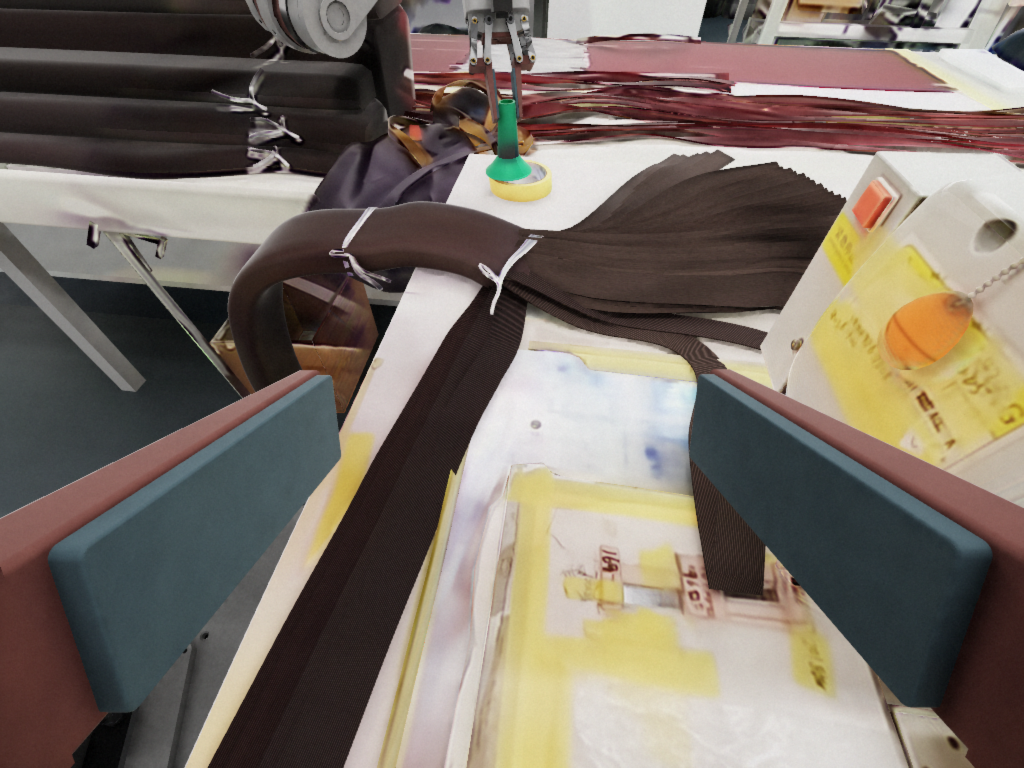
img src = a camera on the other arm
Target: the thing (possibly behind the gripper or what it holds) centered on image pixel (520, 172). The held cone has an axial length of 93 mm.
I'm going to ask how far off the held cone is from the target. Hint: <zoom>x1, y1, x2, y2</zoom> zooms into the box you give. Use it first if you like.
<zoom>430, 90, 580, 240</zoom>
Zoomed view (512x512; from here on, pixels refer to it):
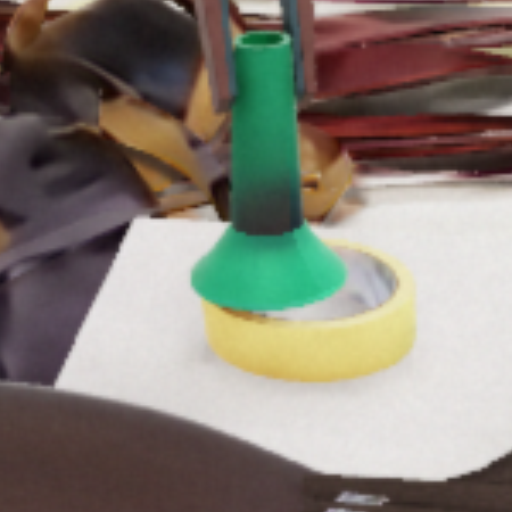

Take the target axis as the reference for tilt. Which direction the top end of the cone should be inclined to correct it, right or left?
It should be inclined to the right.

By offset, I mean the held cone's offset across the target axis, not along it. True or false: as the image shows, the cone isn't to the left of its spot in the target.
False

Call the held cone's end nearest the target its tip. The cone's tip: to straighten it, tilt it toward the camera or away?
Away, by 2°.

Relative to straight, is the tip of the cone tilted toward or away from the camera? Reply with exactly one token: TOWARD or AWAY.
TOWARD

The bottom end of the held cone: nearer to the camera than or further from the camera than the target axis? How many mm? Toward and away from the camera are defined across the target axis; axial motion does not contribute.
Hard to tell from this view: probably between 13.0 mm nearer and 2.0 mm further. I'd look again from closer, or from another side.

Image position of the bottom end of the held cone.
(268, 277)

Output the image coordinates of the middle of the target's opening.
(307, 281)

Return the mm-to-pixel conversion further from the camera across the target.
1.0

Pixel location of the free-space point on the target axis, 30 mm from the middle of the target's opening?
(308, 211)

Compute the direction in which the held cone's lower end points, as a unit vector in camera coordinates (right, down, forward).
[0.03, 0.69, 0.73]

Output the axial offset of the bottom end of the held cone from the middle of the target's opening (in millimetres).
4.4

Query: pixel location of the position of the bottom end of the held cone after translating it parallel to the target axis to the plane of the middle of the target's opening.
(268, 287)

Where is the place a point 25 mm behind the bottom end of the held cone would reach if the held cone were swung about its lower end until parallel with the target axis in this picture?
(268, 219)

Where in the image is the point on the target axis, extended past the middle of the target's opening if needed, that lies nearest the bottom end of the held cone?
(307, 271)
